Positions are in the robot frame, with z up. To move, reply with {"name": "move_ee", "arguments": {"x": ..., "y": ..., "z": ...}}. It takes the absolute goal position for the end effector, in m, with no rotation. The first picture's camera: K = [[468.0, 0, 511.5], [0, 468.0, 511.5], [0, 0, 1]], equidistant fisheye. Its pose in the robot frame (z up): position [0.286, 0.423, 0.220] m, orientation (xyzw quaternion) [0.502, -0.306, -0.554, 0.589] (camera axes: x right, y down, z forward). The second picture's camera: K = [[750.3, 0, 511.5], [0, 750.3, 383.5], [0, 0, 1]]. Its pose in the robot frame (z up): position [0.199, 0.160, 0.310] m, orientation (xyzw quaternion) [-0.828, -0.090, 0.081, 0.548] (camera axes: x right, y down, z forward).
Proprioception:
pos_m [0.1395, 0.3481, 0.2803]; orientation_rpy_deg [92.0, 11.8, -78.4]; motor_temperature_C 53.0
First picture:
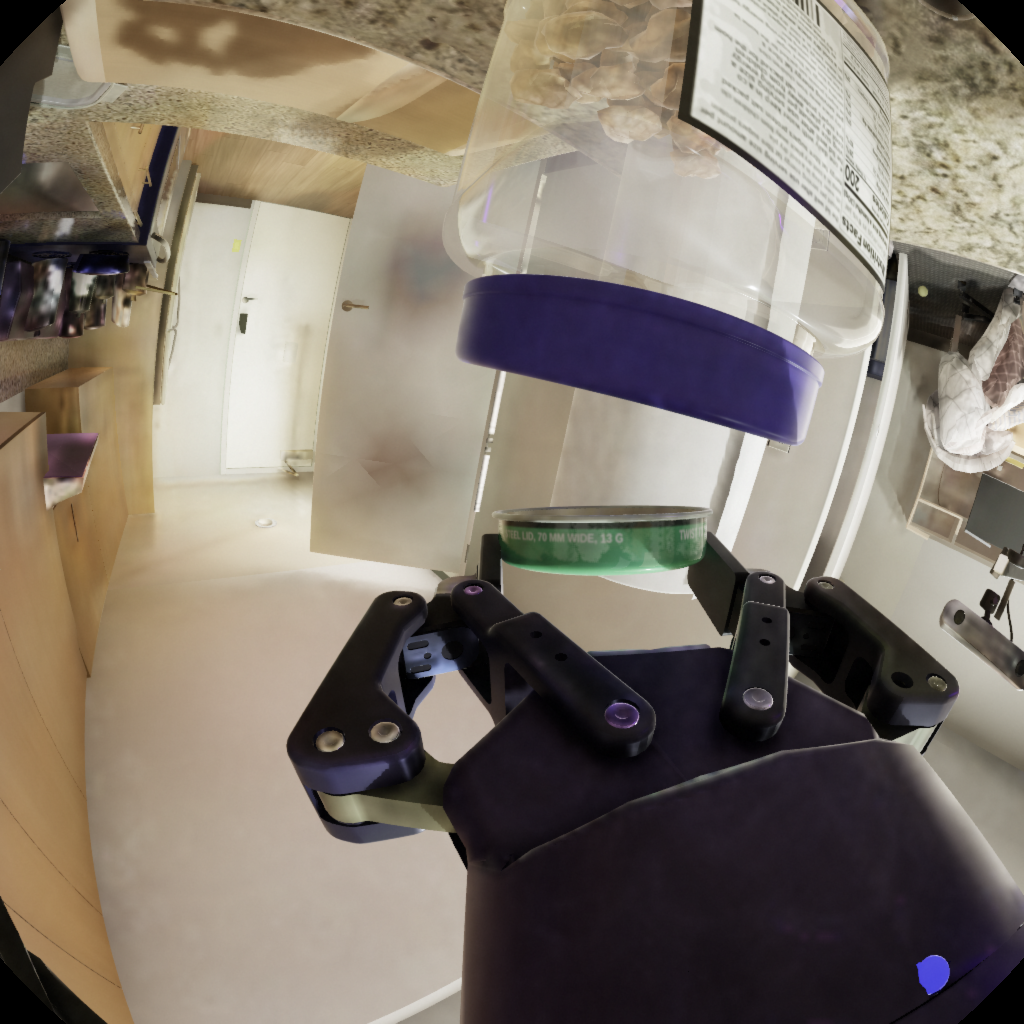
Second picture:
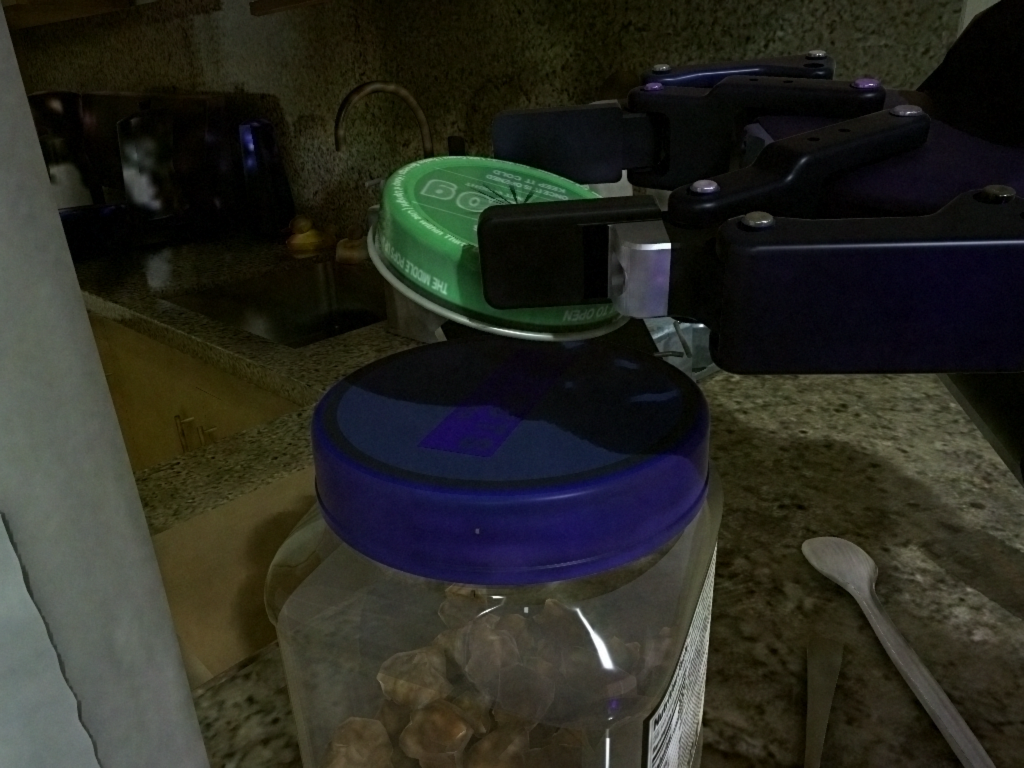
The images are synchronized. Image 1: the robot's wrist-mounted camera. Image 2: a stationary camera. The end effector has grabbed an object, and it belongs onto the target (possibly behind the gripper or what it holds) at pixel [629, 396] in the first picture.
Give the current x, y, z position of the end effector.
[0.1395, 0.3481, 0.2803]
